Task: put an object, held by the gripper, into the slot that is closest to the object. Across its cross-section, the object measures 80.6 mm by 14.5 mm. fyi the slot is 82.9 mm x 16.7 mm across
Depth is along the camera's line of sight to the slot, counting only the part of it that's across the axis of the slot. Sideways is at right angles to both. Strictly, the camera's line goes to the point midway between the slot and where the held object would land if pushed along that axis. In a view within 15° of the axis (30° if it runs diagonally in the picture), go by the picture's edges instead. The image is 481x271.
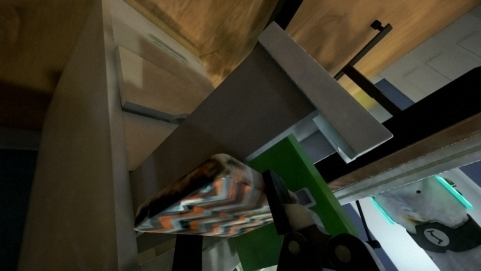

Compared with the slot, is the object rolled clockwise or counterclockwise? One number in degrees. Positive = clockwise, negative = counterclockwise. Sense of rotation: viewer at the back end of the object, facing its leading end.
0

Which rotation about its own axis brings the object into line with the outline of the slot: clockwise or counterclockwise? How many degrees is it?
0 degrees

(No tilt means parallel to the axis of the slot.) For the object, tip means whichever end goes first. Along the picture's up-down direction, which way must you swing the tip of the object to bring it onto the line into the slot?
Upward

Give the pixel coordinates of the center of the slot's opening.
(276, 210)

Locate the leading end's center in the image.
(264, 216)

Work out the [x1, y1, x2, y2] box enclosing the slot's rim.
[248, 188, 313, 229]

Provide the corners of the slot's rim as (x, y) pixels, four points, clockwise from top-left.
(248, 215), (303, 188), (313, 204), (254, 229)

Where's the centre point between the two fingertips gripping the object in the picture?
(226, 187)

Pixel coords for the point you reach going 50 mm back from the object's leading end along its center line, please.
(232, 209)

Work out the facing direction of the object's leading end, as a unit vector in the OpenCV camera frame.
[0.60, 0.46, 0.65]

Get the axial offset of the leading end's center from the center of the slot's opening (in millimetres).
28.5 mm
